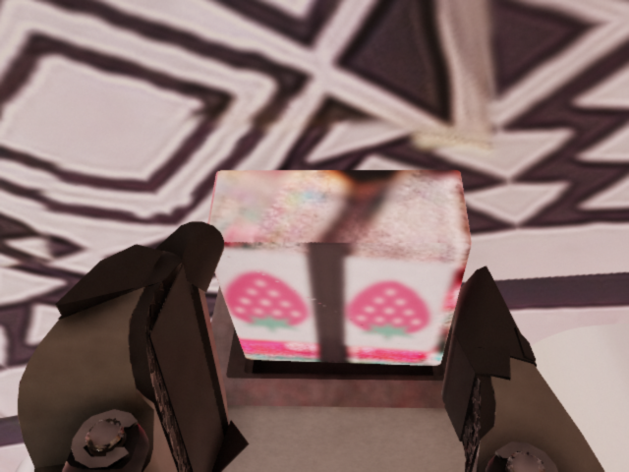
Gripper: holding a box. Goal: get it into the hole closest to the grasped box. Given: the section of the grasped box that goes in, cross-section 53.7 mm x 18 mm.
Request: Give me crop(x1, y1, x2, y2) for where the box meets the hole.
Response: crop(200, 20, 570, 390)
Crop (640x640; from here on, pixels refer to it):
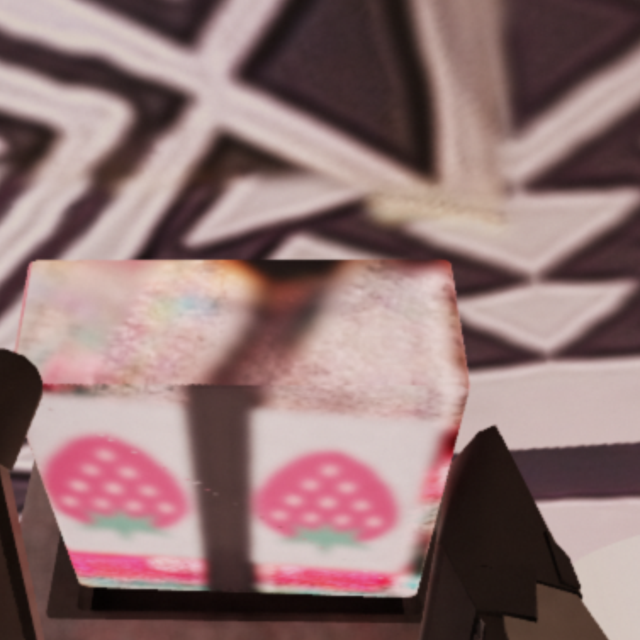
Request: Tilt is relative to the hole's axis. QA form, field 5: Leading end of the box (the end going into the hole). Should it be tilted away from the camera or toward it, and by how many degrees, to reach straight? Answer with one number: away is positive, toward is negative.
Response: -15.0°
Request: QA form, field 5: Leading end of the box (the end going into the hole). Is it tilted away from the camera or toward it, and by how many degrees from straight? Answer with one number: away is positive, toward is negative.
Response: 15.0°
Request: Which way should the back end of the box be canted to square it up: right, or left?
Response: It should be canted left.
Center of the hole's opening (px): [247, 564]
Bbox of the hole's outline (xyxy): [76, 518, 422, 614]
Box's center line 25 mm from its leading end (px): [256, 465]
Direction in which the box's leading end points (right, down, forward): [-0.01, 0.57, 0.82]
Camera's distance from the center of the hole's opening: 16.4 cm
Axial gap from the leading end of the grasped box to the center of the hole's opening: 5.6 mm
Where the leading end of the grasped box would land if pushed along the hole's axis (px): [246, 563]
